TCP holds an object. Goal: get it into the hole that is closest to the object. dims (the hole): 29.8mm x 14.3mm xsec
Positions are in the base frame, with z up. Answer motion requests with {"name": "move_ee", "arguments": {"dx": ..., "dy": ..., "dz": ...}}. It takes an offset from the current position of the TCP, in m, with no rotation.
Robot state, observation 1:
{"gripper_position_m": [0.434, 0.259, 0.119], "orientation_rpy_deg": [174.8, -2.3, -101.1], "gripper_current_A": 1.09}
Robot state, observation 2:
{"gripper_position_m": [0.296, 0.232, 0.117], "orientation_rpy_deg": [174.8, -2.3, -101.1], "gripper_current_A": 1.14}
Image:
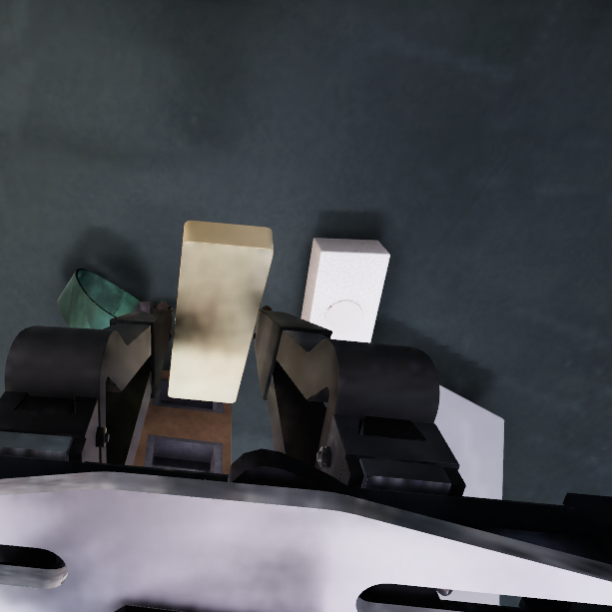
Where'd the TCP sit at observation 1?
[0.434, 0.259, 0.119]
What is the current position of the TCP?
[0.296, 0.232, 0.117]
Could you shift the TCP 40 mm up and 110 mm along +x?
{"name": "move_ee", "arguments": {"dx": 0.110, "dy": 0.000, "dz": 0.040}}
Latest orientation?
[174.8, -2.3, -101.1]
